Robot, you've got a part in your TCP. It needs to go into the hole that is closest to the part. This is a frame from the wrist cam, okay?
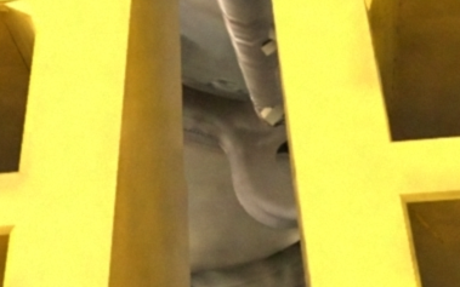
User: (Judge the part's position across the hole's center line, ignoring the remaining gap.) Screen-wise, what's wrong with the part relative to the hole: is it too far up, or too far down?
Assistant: It's too far up on the screen.
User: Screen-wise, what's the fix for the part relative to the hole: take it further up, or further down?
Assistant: Take it further down on the screen.
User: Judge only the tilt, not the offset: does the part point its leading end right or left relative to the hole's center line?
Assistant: Right
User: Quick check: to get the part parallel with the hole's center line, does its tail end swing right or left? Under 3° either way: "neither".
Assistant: Right
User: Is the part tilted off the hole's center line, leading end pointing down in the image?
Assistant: No
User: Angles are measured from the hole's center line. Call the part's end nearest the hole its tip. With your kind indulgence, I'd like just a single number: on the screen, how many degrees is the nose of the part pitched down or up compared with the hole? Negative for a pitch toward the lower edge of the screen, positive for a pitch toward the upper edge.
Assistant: +7°
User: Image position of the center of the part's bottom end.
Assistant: (274, 109)
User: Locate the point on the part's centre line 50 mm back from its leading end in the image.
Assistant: (264, 68)
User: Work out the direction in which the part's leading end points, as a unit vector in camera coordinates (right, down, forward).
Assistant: [0.03, 0.20, 0.98]
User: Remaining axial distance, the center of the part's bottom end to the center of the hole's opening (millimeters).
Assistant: Unclear from nearly end-on: about 2 to 32 mm. A look from the side would help.
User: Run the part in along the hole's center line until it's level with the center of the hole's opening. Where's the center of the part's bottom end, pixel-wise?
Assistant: (252, 143)
